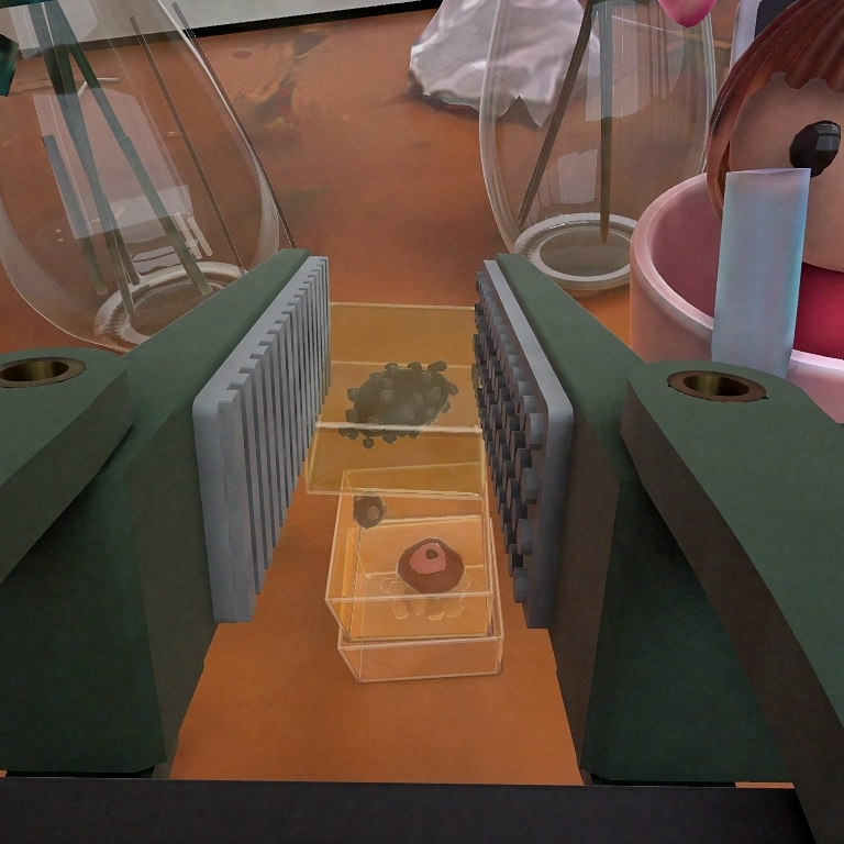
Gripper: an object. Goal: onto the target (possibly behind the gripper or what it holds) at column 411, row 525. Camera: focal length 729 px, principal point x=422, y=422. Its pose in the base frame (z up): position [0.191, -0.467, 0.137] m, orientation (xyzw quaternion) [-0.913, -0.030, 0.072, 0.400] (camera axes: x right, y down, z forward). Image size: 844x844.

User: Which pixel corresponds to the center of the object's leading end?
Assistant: x=400, y=426
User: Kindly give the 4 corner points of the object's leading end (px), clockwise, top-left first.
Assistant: x=327, y=361, x=481, y=367, x=485, y=502, x=304, y=495
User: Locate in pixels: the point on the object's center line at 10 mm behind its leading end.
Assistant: x=399, y=385
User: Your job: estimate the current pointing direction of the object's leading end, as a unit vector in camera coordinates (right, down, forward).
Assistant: [-0.02, 0.67, 0.74]
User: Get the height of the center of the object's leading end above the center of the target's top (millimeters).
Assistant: 19
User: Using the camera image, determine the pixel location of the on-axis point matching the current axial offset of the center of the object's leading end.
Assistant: x=397, y=453
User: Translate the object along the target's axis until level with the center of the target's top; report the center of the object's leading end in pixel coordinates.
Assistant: x=412, y=498
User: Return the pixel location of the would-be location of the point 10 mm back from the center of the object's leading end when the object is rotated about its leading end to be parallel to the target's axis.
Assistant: x=392, y=382
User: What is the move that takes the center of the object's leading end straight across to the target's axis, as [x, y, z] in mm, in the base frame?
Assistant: [0.6, -6.8, 0.0]
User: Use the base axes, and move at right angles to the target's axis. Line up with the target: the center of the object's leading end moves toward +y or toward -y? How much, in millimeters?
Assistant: 7 mm -y
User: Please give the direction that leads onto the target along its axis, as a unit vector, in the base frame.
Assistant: [0.00, 0.00, -1.00]
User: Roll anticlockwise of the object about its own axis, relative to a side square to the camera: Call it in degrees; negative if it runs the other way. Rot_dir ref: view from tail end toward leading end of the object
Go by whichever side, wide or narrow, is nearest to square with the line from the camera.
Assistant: -3
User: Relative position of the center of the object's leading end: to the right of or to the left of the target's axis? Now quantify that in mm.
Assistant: 1 mm right
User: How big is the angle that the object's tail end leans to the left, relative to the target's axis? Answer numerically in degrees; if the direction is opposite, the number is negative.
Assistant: -6
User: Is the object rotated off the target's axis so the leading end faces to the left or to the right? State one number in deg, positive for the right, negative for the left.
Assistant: -6
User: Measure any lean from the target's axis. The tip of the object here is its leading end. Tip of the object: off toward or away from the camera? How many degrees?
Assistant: Away, 6°
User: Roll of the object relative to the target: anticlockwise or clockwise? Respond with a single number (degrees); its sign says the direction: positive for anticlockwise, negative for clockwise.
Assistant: -1
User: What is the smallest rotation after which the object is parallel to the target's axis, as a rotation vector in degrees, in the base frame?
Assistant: [-5, -8, 0]
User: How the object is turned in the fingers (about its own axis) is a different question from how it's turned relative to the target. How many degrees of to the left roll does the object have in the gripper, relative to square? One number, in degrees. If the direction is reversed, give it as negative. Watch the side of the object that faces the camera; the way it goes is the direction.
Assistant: +1
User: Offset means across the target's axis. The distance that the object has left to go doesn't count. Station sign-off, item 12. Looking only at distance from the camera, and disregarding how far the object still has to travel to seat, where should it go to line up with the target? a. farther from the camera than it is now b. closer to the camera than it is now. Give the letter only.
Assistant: b
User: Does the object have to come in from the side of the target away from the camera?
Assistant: Yes
